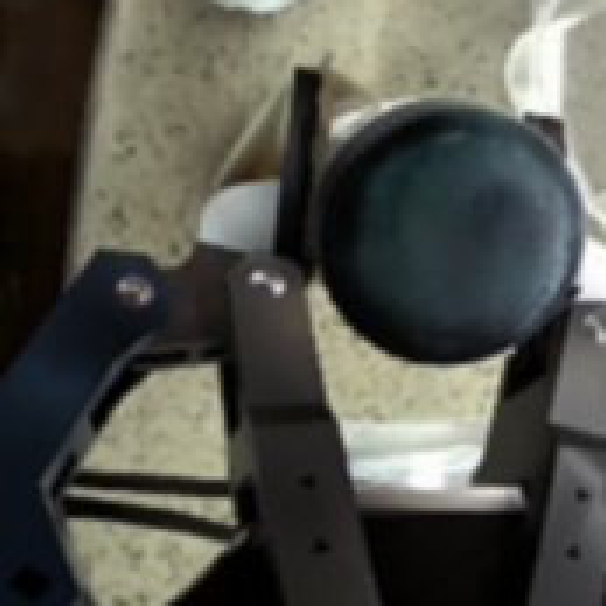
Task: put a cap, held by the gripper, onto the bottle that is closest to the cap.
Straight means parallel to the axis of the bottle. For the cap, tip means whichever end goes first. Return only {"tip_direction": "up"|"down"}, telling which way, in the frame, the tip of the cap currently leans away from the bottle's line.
{"tip_direction": "up"}

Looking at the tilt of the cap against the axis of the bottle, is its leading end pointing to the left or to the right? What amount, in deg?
right, 3°

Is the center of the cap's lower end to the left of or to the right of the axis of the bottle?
left

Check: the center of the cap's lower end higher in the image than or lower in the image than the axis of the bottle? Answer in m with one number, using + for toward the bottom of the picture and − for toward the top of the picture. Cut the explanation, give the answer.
0.0051

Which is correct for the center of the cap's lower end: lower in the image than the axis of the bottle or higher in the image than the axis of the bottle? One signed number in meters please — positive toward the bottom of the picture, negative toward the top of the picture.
0.0051
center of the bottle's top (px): [417, 187]
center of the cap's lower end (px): [437, 219]
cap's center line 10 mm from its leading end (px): [452, 237]
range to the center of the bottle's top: 15.1 cm
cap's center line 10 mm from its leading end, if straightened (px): [456, 223]
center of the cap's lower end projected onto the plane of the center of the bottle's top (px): [403, 213]
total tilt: 13°
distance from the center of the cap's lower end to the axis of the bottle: 0.0058 m
